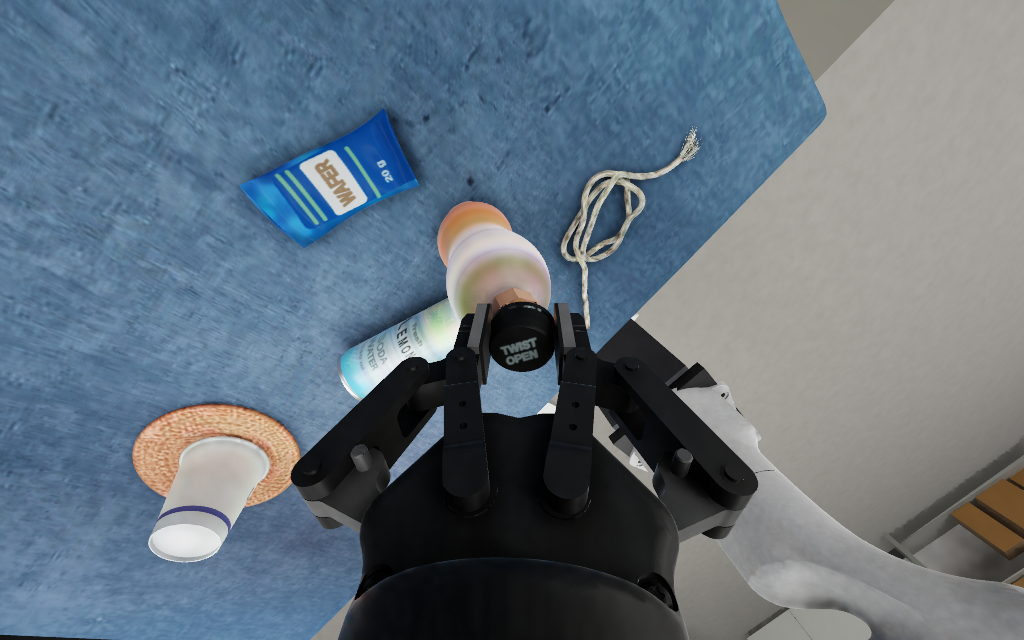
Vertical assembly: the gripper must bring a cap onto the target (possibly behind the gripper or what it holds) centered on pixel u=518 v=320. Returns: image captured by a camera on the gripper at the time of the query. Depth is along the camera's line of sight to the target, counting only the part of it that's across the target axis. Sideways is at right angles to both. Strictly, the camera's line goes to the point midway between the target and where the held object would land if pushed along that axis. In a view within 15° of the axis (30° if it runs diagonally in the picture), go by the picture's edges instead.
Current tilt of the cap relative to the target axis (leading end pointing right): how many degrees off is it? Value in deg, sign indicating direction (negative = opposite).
19.2

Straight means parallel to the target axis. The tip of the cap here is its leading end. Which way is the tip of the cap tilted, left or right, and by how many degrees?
Right, 19.2 degrees

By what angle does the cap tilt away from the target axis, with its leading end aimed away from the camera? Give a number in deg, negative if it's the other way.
-3.5

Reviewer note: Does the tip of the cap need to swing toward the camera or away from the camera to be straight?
The tip needs to swing 3.5° away from the camera.
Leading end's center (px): (522, 327)
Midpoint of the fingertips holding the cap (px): (522, 325)
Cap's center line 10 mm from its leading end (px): (522, 340)
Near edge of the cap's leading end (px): (508, 303)
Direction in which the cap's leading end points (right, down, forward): [0.04, -0.63, 0.78]
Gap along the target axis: 9 mm
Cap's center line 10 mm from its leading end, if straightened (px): (528, 337)
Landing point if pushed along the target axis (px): (518, 319)
